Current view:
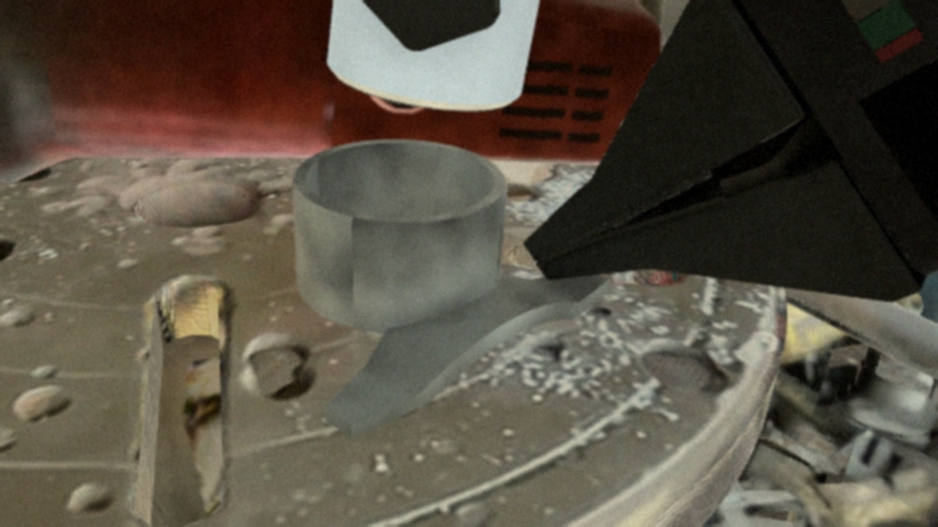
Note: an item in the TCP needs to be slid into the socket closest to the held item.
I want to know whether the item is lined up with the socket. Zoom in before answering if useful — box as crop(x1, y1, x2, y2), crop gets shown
crop(260, 0, 670, 410)
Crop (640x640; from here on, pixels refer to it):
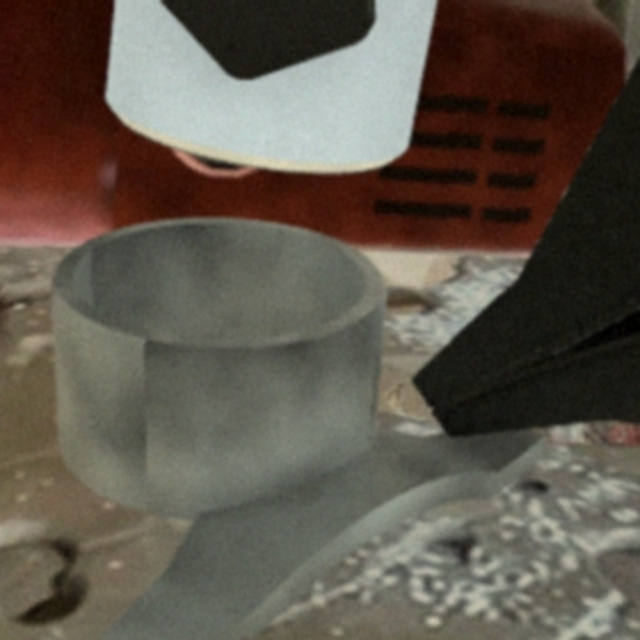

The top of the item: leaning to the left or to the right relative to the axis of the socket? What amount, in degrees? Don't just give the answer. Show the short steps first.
Bottom at [256, 131]
10 mm back along its center line: [269, 43]
If it were straight, that would be at [259, 43]
The difference has a component of 10.7 px to the right
At about 9.03 px/mm, that's 10.7 / 9.03 = 1.2 mm
Its top leans asin(1.2 / 10) = 7° that way, so its bottom points to the left
Final answer: Right, 7°

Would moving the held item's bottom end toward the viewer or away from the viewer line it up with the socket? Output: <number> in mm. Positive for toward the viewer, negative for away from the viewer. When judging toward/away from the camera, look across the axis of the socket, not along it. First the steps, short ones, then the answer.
Bottom at [256, 131], socket at [220, 275]
Gap along the axis ≈ 17.8 mm
Pushed straight in, it lands at [252, 275]
Its miss has a component of 1.3 px away from the viewer
Scale that way ≈ 3.26 px/mm
Offset = 1.3 / 3.26 = 0.4 mm
Final answer: 0.4

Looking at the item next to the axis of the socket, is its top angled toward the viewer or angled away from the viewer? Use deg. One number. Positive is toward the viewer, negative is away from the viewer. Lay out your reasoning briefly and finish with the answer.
Bottom at [256, 131]
10 mm back along its center line: [269, 43]
If it were straight, that would be at [259, 43]
The difference has a component of 1.3 px away from the viewer
At about 2.2 px/mm, that's 1.3 / 2.2 = 0.6 mm
Its top leans asin(0.6 / 10) = 3° that way, so its bottom points toward the viewer
Final answer: -3
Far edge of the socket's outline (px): [223, 223]
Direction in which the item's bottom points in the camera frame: [-0.17, 0.90, 0.41]
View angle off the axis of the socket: 67°
